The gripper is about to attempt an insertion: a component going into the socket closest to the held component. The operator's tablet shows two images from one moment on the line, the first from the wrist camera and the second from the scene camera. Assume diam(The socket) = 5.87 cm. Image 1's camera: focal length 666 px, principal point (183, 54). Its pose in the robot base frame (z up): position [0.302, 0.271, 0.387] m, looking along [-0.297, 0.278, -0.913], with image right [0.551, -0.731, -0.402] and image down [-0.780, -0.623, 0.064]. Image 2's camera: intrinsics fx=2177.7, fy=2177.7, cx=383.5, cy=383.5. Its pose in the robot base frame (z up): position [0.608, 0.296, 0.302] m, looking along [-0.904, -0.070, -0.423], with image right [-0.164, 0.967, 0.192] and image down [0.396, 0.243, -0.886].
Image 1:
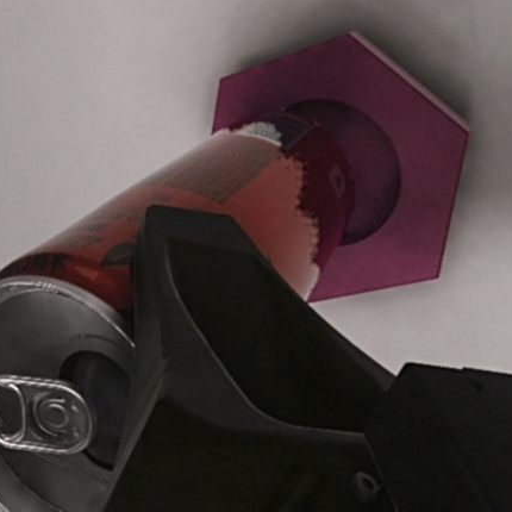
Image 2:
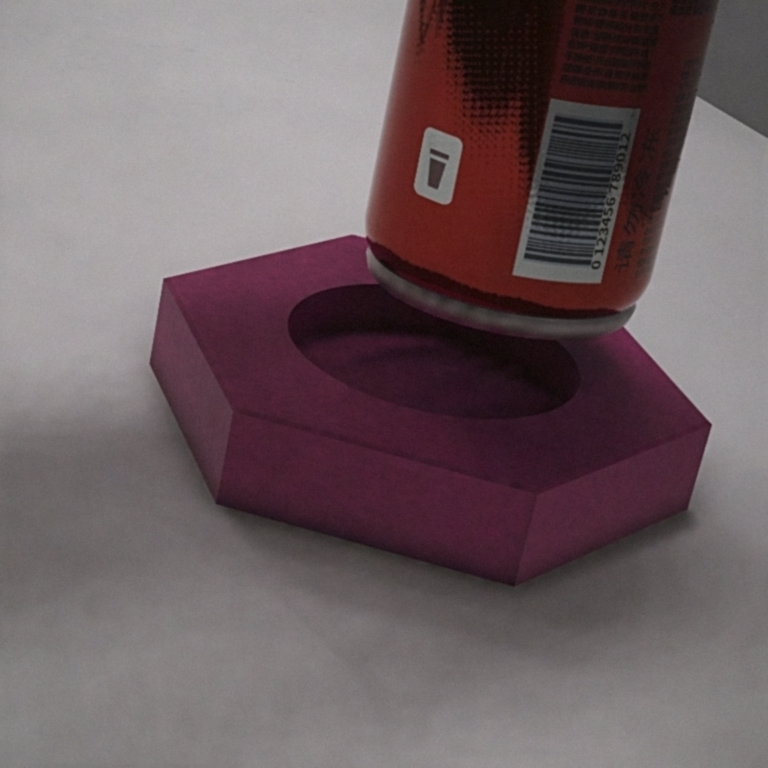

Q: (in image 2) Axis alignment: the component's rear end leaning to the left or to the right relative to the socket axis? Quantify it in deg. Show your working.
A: Leading end at (498, 291)
50 mm back along its center line: (551, 43)
If it were straight, that would be at (555, 49)
The difference has a component of 4.6 px to the left
At about 5.33 px/mm, that's 4.6 / 5.33 = 0.9 mm
Its rear end leans asin(0.9 / 50) = 1° that way, so its leading end points to the right
=> Left, 1°
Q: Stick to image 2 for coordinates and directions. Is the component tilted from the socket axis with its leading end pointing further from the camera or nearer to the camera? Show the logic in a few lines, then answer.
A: Leading end at (498, 291)
50 mm back along its center line: (551, 43)
If it were straight, that would be at (555, 49)
The difference has a component of 5.5 px further from the camera
At about 1.44 px/mm, that's 5.5 / 1.44 = 3.8 mm
Its rear end leans asin(3.8 / 50) = 4° that way, so its leading end points nearer to the camera
=> Nearer
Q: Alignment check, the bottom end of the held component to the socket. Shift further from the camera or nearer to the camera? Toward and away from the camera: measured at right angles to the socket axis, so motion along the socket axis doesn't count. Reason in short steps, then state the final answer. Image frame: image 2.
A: Image 2: leading end at (498, 291), socket at (434, 347)
Image 1: leading end at (284, 178), socket at (322, 173)
Let g be the gap along the axis, d the offset away from image 2's camera, and s the offset to the right in image 2
s ≈ 9.6 mm
In image 2 it looks 13.6 mm out along the axis: 0.92 g + 0.4 d = 13.6
In image 1 it looks 11.2 mm out along the axis: 0.31 g + 0.95 d + 0.08 s = 11.2
Solving: g = 11.7 mm, d = 7.2 mm
=> Nearer
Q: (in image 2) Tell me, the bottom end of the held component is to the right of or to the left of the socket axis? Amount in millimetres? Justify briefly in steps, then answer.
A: Leading end at (498, 291), socket at (434, 347)
Gap along the axis ≈ 11.8 mm
Pushed straight in, it lands at (485, 344)
Its miss has a component of 48.8 px to the right
Scale that way ≈ 5.06 px/mm
Offset = 48.8 / 5.06 = 9.6 mm
=> Right, 9.6 mm
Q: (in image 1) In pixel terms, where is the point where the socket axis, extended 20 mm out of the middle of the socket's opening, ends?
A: (311, 185)
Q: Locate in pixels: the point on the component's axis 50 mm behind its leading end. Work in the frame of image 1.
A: (238, 225)
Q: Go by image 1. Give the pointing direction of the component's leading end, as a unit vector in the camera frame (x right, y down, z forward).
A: [0.43, -0.14, 0.89]
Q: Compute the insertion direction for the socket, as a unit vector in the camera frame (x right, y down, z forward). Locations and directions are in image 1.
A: [0.40, -0.06, 0.91]
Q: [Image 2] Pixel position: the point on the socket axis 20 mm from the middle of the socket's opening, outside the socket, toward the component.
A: (455, 254)
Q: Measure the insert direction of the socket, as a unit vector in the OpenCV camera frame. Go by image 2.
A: [-0.19, 0.89, 0.42]
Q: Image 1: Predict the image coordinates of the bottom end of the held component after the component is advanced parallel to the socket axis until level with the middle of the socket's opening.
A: (292, 171)
